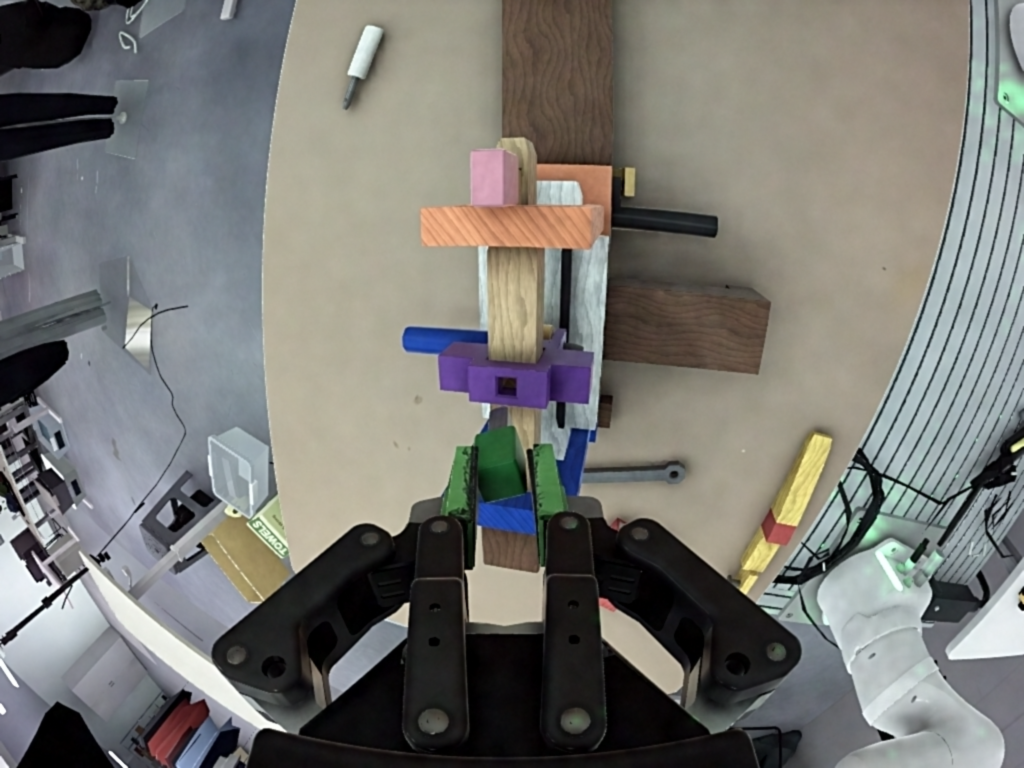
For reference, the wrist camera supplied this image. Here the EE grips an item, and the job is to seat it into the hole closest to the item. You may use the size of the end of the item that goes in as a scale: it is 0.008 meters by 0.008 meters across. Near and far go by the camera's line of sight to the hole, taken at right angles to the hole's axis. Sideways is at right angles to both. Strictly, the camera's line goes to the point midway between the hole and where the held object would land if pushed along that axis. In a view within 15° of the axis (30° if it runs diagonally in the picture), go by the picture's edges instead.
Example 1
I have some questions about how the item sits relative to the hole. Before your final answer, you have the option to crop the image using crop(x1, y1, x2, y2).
crop(420, 350, 530, 460)
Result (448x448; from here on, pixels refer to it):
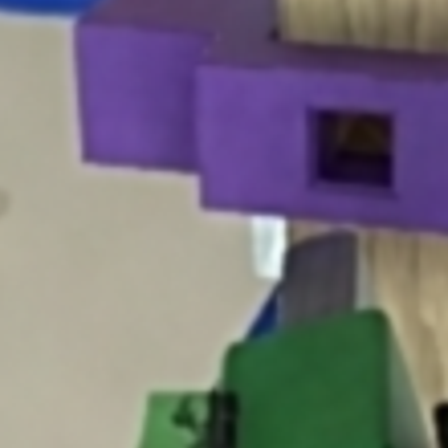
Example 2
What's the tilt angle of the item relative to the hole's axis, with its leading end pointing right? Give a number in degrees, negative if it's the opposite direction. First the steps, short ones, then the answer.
Leading end at [330, 252]
30 mm back along its center line: [326, 401]
If it were straight, that would be at [247, 397]
The difference has a component of 69.0 px right
At about 10.93 px/mm, that's 69.0 / 10.93 = 6.3 mm
Its tail end leans asin(6.3 / 30) = 12° that way, so its leading end points left
Final answer: -12
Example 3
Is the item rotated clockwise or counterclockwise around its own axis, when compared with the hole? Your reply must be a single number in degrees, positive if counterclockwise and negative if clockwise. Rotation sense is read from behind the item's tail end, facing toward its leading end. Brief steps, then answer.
Across its leading end, its midline runs from [304, 259] to [357, 245]
Matched to the hole, that would run from [302, 253] to [358, 252]
So it's rolled about 16° counterclockwise
Final answer: 16
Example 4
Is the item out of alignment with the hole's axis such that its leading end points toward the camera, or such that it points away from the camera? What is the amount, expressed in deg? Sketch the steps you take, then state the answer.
Leading end at [330, 252]
30 mm back along its center line: [326, 401]
If it were straight, that would be at [247, 397]
The difference has a component of 31.2 px toward the camera
At about 8.89 px/mm, that's 31.2 / 8.89 = 3.5 mm
Its tail end leans asin(3.5 / 30) = 7° that way, so its leading end points away from the camera
Final answer: Away, 7°
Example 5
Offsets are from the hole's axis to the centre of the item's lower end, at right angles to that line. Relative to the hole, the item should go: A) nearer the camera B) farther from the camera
A
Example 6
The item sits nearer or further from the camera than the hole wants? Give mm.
Further, 6.8 mm.
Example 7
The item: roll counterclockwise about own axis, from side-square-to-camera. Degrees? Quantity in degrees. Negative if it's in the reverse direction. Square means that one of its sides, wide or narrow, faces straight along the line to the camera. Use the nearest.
18
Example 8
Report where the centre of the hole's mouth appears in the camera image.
[353, 151]
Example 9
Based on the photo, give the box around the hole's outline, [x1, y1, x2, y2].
[310, 108, 395, 194]
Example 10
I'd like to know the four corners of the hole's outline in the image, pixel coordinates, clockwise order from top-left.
[310, 108], [395, 116], [395, 194], [312, 186]
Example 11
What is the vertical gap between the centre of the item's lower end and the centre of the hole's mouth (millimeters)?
9.4 mm
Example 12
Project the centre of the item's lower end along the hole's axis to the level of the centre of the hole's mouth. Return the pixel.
[352, 214]
